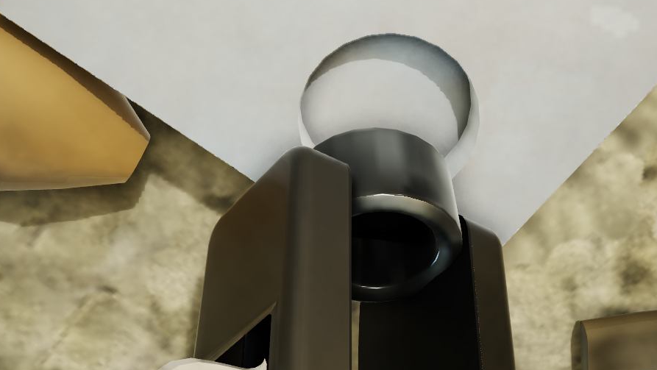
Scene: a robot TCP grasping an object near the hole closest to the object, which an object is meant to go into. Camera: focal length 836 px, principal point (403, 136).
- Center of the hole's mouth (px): (390, 121)
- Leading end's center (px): (372, 182)
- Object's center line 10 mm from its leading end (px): (378, 243)
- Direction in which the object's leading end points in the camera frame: [-0.10, -0.68, 0.73]
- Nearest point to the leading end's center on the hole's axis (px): (393, 137)
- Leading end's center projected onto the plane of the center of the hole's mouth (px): (370, 164)
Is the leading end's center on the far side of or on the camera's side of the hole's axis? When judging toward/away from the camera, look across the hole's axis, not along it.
Far side
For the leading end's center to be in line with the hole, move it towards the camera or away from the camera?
Towards
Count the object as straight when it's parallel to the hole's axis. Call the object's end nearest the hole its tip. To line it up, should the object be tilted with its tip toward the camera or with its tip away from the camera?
Tilt it 20° with its tip away from the camera.
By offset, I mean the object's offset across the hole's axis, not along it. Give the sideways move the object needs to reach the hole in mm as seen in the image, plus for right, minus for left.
+3 mm
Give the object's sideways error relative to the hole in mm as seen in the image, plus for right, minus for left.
-3 mm
